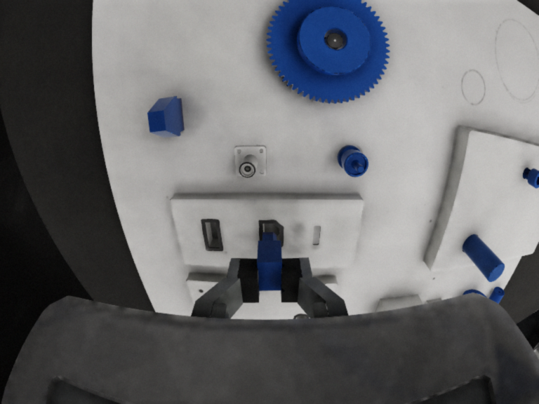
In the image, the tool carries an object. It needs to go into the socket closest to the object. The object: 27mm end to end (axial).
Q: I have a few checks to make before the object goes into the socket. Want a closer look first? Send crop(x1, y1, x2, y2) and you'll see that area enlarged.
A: crop(220, 220, 320, 320)
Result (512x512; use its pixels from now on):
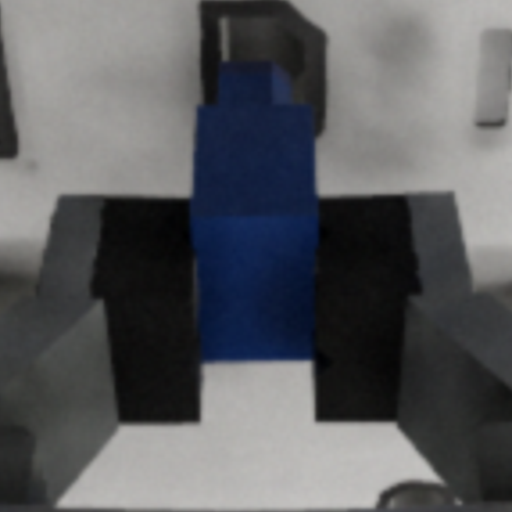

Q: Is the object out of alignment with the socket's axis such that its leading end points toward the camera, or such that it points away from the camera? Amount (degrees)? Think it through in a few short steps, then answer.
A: If it were straight, the object would be seen about 35° from end-on
It's seen about 39° from end-on
Its rear end leans 39 - 35 = 4° away from the camera, so its leading end points toward the camera
=> Toward, 4°

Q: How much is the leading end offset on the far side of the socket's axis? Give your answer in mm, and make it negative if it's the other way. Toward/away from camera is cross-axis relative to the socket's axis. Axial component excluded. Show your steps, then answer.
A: Leading end at (256,119), socket at (263,84)
Gap along the axis ≈ 7.2 mm
Pushed straight in, it lands at (258,85)
Its miss has a component of 1.1 px away from the camera
Scale that way ≈ 7.01 px/mm
Offset = 1.1 / 7.01 = 0.2 mm
=> 0.2
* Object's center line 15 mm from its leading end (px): (256,210)
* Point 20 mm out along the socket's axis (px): (256,188)
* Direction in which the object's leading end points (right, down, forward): [0.00, -0.50, 0.87]
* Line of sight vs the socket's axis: 34°
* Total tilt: 5°
